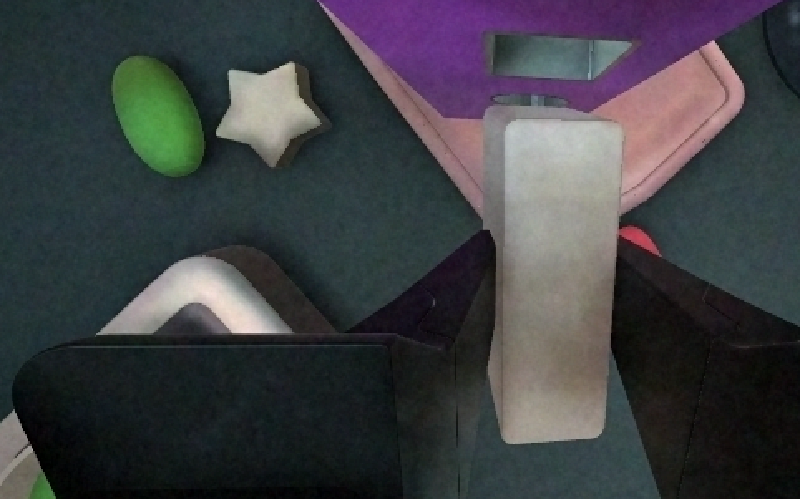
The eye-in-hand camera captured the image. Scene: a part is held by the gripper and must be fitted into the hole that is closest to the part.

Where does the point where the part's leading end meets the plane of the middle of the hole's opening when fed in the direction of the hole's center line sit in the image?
x=548, y=59
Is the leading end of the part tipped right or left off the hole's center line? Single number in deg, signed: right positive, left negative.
-1
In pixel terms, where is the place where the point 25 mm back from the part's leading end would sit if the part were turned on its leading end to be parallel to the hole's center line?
x=539, y=225
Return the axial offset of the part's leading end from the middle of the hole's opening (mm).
10.9
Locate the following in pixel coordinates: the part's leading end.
x=545, y=110
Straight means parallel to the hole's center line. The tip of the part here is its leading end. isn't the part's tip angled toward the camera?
yes
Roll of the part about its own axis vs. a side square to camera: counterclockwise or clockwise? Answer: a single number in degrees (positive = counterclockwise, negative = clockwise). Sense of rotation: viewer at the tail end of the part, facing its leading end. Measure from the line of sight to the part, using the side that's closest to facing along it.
-15
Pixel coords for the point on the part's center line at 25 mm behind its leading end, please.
x=541, y=219
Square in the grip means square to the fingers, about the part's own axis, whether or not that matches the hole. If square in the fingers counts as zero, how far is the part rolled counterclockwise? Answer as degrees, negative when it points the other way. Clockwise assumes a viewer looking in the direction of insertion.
-9
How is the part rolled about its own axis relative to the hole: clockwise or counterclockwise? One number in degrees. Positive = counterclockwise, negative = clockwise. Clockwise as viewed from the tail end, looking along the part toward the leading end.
-9
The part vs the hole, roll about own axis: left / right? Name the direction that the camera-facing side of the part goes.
Right
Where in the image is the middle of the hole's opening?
x=551, y=61
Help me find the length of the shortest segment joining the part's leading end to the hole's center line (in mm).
1.7
